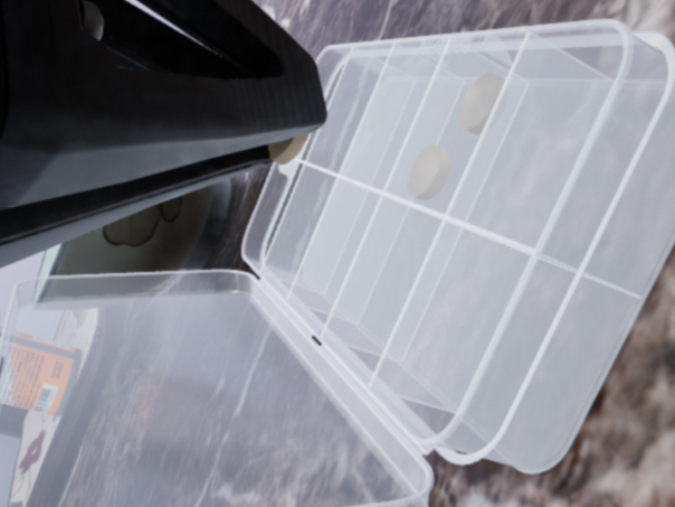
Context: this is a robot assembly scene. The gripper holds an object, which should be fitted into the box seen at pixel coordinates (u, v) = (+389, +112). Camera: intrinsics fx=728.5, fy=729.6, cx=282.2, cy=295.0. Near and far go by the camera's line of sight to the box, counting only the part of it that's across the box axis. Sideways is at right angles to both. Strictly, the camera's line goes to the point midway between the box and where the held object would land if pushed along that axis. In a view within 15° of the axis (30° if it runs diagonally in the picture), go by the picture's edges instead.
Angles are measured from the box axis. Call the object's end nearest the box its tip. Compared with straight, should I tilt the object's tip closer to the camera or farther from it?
Closer to the camera.
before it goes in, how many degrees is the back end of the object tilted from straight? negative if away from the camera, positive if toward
+7°
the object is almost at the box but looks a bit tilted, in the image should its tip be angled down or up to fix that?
its tip should be angled up.
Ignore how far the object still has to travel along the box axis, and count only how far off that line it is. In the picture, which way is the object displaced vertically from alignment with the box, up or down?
Down
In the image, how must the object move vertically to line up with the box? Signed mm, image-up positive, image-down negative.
+13.0 mm
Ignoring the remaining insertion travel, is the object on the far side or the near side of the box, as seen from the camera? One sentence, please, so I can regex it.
It is on the far side.
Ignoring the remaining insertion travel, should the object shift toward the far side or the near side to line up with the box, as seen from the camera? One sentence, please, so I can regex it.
It should shift toward the near side.
